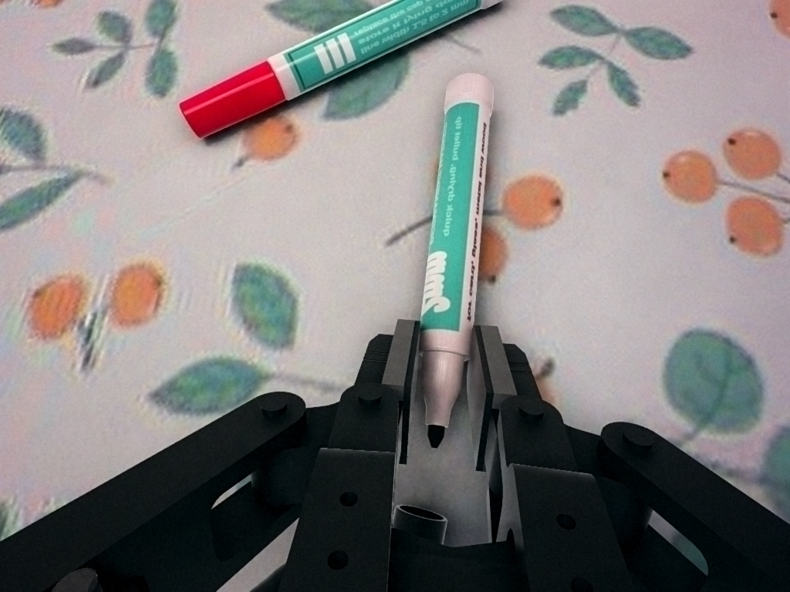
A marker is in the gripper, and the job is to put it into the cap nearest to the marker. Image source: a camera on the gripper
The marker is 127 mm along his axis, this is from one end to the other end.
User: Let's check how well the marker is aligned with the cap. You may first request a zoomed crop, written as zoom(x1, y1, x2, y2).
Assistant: zoom(330, 300, 570, 540)
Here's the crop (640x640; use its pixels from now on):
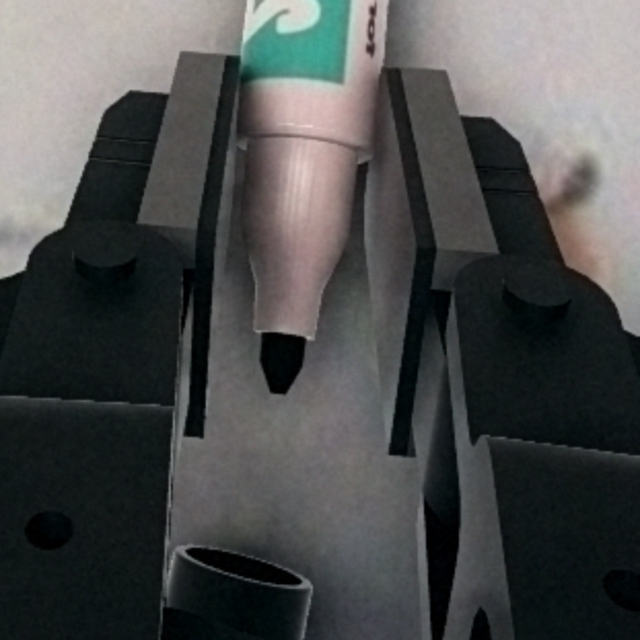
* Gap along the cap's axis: 18 mm
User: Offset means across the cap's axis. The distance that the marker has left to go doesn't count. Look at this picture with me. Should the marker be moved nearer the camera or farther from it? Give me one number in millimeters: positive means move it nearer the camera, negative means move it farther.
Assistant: -9 mm
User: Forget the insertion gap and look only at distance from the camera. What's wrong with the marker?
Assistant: Too close to the camera.
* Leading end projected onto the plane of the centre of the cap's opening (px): [240, 581]
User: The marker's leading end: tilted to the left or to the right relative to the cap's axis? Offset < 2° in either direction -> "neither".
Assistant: Right
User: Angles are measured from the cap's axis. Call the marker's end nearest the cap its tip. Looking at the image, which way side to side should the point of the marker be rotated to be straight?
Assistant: Left
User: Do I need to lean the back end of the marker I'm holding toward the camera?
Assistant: Yes.
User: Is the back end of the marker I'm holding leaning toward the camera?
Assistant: No.
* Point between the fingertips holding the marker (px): [303, 167]
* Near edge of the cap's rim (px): [241, 577]
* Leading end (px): [278, 394]
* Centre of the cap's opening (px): [243, 566]
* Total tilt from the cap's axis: 7°
